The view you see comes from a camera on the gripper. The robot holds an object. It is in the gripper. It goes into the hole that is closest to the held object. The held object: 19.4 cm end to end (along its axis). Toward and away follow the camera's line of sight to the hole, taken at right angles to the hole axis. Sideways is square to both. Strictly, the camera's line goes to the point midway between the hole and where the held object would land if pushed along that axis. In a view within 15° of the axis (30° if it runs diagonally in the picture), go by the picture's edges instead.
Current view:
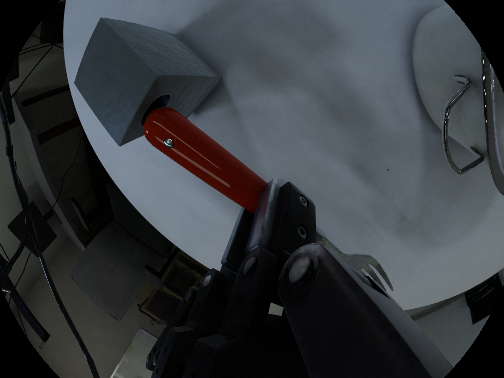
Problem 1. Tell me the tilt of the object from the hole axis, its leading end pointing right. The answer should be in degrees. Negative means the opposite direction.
-11

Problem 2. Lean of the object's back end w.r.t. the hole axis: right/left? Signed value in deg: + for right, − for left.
11

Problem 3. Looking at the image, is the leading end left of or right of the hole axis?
left

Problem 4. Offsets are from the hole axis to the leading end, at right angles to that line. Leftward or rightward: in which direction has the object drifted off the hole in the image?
Leftward

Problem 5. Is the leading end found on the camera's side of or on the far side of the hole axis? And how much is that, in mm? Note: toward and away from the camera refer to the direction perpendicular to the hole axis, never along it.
camera's side, 6 mm

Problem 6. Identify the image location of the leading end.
[148, 117]

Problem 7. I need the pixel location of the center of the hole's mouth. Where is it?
[155, 110]

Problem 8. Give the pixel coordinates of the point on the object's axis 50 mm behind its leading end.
[239, 182]

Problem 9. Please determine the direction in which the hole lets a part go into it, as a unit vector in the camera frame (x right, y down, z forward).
[-0.66, -0.71, -0.25]

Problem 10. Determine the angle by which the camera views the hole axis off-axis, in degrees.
67 degrees

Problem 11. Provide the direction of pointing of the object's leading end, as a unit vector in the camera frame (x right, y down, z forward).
[-0.78, -0.57, -0.26]

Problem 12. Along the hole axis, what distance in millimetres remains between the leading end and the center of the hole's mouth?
3 mm

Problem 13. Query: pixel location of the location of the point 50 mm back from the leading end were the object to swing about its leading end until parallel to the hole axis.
[225, 198]

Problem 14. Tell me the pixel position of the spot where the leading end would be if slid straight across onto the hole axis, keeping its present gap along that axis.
[159, 114]

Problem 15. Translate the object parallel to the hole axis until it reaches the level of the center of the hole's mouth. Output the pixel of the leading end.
[144, 112]
